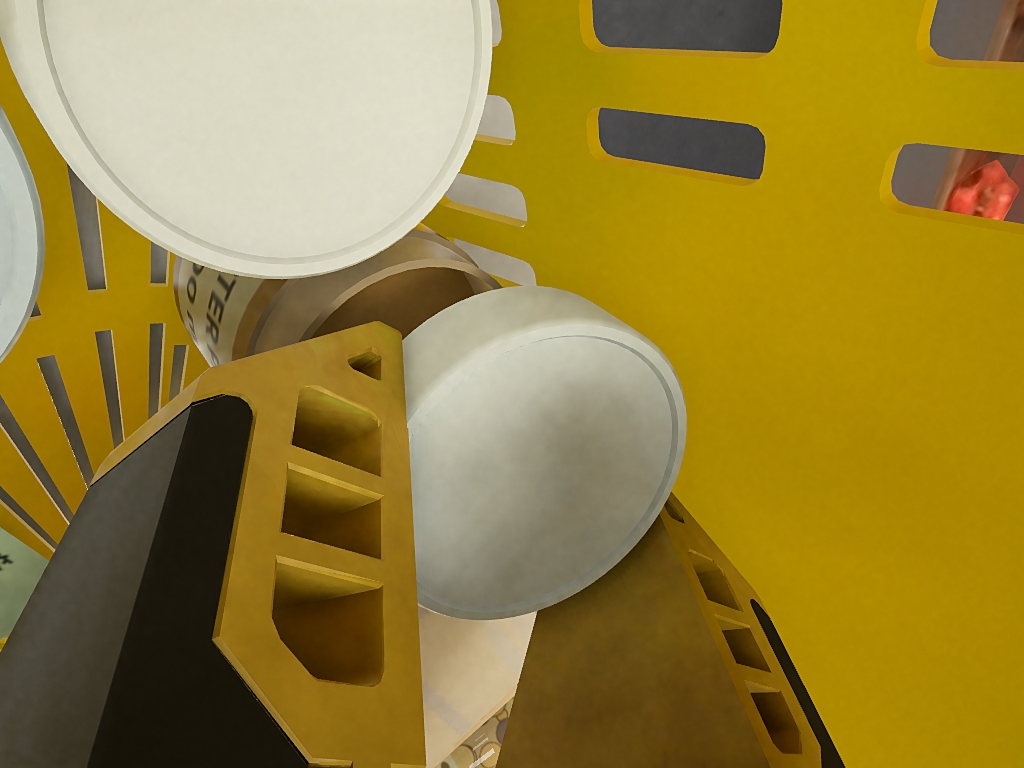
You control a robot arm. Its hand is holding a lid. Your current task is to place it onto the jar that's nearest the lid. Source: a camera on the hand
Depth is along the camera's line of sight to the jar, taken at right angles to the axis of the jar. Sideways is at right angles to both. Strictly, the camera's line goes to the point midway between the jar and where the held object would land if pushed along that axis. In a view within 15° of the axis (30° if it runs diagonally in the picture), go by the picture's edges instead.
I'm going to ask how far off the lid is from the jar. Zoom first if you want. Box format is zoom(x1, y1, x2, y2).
zoom(120, 80, 750, 710)
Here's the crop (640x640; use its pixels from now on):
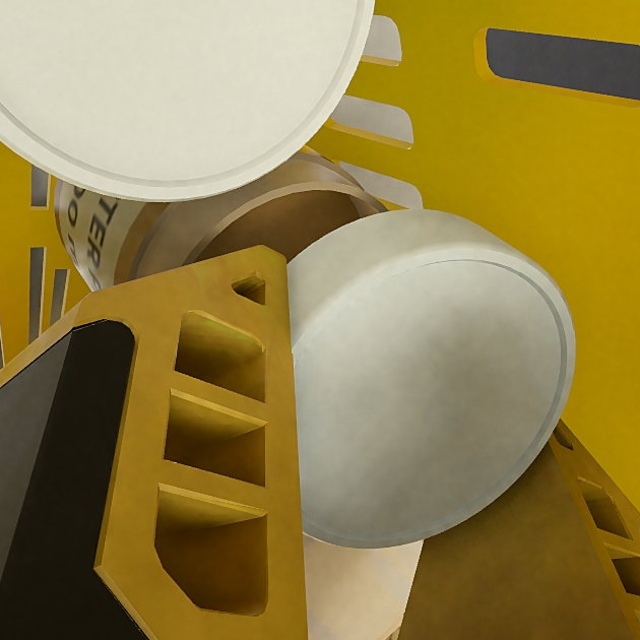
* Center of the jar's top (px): x=296, y=315
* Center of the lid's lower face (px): x=391, y=362
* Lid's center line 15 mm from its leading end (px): x=431, y=411
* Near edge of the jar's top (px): x=204, y=233
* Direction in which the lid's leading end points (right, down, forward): [-0.42, -0.43, 0.80]
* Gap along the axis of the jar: 14.7 mm
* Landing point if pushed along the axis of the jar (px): x=344, y=320
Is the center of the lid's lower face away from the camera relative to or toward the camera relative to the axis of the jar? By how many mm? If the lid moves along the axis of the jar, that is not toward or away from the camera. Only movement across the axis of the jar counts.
Away, 9.5 mm
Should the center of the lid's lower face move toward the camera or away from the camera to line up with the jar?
Toward
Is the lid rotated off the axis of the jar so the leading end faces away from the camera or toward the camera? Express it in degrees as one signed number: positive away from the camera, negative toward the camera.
12
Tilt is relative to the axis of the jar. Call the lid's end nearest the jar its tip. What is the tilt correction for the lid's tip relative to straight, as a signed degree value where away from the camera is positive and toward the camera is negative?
-12°
